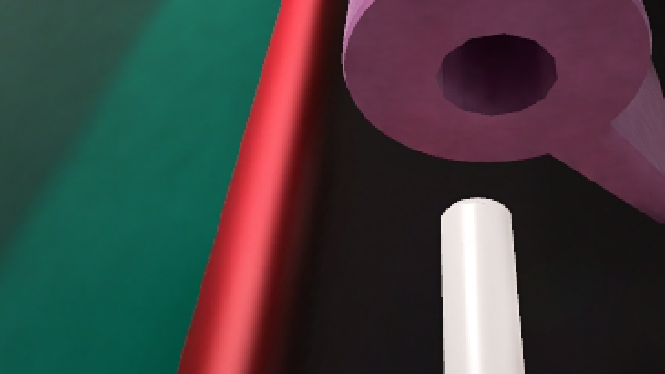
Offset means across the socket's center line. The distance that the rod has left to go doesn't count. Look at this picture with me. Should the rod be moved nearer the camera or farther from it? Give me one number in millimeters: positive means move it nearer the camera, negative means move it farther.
+3 mm
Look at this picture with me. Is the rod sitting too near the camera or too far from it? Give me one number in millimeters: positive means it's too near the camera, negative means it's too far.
-3 mm
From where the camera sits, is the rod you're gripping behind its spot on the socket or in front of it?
Behind
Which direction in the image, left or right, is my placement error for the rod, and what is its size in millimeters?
Left, 2 mm
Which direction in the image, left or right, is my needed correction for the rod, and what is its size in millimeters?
Right, 2 mm
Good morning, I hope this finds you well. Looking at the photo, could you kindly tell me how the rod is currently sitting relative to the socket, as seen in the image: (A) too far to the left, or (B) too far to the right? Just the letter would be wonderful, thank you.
A
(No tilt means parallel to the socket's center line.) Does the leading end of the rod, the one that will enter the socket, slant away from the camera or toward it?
toward
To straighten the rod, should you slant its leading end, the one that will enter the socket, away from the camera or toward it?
away
